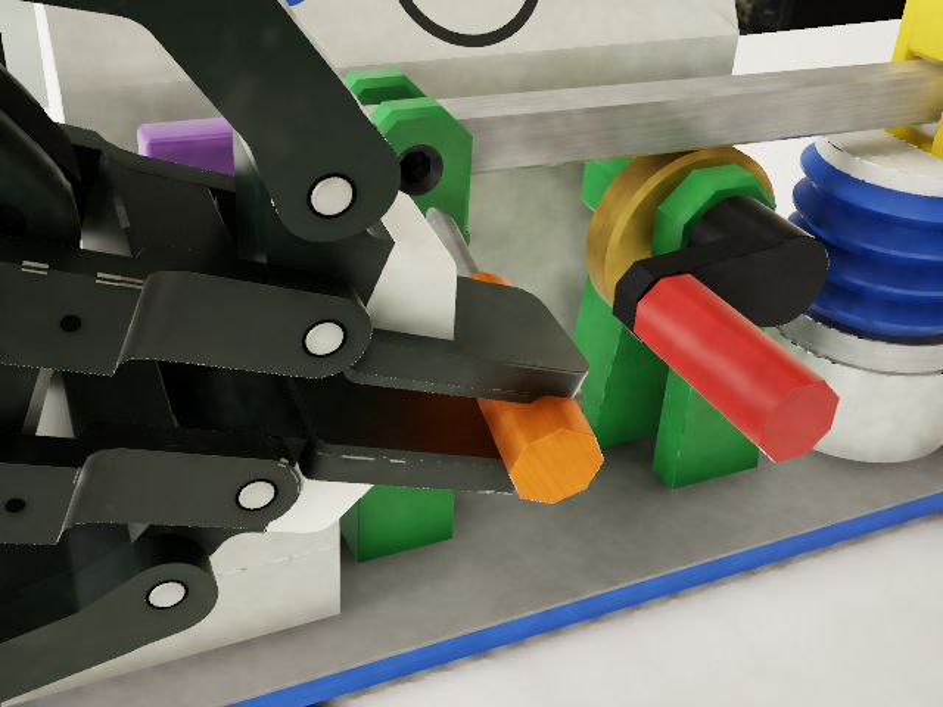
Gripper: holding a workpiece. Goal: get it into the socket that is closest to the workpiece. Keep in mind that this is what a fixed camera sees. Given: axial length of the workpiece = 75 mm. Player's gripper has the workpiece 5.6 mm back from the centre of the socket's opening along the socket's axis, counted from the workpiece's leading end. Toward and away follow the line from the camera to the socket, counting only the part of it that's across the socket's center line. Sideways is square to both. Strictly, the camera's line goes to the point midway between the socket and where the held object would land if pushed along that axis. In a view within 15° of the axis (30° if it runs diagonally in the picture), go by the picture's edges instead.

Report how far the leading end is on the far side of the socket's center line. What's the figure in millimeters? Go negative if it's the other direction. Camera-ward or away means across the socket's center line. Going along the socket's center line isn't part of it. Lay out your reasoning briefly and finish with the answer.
Leading end at [433, 213], socket at [417, 170]
Gap along the axis ≈ 5.6 mm
Pushed straight in, it lands at [422, 202]
Its miss has a component of 25.5 px further from the camera
Scale that way ≈ 4.41 px/mm
Offset = 25.5 / 4.41 = 5.8 mm
=> 5.8
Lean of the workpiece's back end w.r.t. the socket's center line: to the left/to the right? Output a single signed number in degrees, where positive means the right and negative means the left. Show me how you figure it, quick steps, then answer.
Leading end at [433, 213]
50 mm back along its center line: [506, 364]
If it were straight, that would be at [554, 341]
The difference has a component of 49.6 px to the left
At about 6.36 px/mm, that's 49.6 / 6.36 = 7.8 mm
Its back end leans asin(7.8 / 50) = 9° that way, so its leading end points to the right
=> -9
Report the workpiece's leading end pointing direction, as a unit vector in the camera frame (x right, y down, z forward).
[-0.26, -0.57, 0.78]
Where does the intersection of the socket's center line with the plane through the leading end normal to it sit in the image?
[428, 181]
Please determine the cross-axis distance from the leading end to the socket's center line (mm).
6.8
